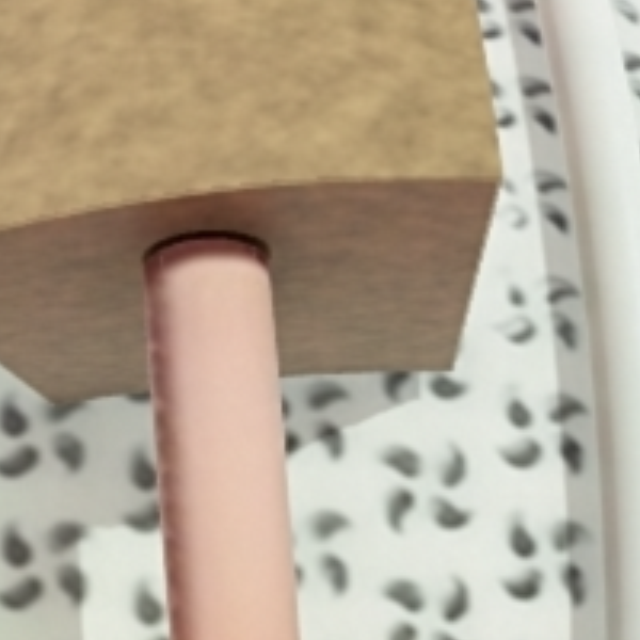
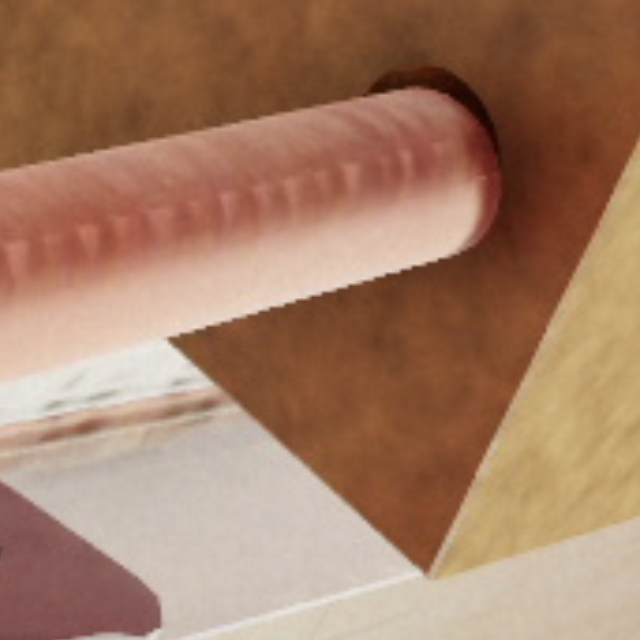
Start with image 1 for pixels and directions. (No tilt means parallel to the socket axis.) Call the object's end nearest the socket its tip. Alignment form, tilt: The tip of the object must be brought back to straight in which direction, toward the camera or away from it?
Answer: The tip must be brought back 4° toward the camera.
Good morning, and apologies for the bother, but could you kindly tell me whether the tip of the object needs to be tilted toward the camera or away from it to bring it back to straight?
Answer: Toward
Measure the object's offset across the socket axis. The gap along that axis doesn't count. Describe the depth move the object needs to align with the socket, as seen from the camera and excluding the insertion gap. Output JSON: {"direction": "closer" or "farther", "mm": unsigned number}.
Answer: {"direction": "farther", "mm": 3}
